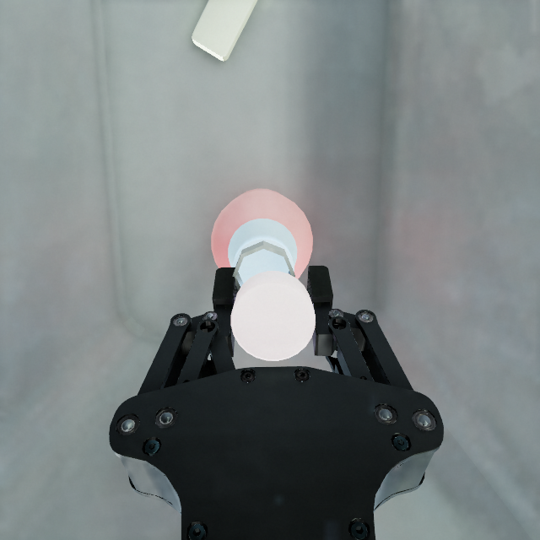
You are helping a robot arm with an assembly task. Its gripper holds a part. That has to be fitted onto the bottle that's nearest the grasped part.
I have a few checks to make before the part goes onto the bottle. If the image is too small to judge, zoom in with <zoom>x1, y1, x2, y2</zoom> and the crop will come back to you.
<zoom>180, 220, 360, 400</zoom>
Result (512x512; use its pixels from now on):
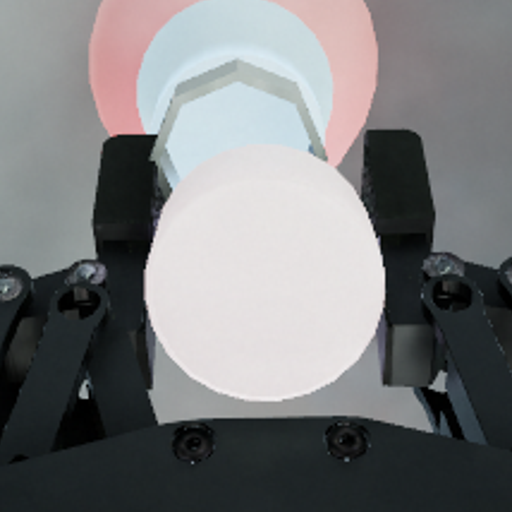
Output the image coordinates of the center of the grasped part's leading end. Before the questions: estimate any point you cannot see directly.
(264, 251)
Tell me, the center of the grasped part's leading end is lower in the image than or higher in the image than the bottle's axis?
Lower
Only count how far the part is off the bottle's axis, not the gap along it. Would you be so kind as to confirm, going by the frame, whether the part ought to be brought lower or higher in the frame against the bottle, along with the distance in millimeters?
Higher, 12 mm
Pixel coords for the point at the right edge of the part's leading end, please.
(373, 251)
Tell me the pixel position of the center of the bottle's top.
(238, 160)
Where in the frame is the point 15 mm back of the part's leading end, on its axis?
(265, 286)
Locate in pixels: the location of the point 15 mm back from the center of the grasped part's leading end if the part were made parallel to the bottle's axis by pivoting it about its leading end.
(267, 286)
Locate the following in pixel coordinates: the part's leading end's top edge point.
(264, 143)
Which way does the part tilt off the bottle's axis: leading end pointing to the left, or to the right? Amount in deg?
Right, 1 degree
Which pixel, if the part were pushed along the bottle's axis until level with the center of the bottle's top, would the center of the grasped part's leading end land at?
(263, 243)
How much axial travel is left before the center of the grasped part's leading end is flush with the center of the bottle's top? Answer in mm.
Hard to tell from nearly end-on: about 1 to 19 mm. A look from the side would help.
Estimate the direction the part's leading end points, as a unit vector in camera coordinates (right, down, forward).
[0.00, -0.20, 0.98]
